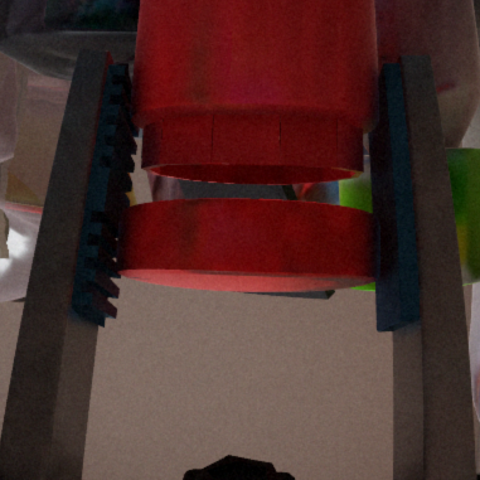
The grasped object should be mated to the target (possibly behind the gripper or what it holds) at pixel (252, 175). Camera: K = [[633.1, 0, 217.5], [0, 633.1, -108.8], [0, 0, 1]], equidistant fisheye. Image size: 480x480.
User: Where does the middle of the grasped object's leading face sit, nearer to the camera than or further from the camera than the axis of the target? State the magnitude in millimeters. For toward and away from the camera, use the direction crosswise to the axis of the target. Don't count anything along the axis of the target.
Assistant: Can't tell exactly from this view: somewhere between 4.0 mm nearer and 8.0 mm further. A closer look or another angle would help.
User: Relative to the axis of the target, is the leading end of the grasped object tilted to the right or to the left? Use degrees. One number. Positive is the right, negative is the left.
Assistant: 0
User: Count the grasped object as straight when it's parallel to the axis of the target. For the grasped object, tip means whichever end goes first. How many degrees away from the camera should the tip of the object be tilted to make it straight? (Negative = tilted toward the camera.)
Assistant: -9°
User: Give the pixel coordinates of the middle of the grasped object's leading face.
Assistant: [249, 222]
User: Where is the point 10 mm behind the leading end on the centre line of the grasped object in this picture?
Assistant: [247, 274]
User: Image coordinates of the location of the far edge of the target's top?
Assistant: [252, 184]
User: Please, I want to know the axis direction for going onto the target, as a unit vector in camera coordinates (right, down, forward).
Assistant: [0.04, -0.86, 0.52]
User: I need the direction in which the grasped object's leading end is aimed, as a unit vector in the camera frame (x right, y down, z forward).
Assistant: [0.05, -0.77, 0.64]
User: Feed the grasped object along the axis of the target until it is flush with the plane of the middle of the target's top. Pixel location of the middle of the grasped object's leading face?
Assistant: [251, 175]
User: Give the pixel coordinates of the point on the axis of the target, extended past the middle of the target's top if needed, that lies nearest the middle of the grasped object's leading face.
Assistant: [251, 222]
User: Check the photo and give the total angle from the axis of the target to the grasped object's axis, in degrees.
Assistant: 9 degrees
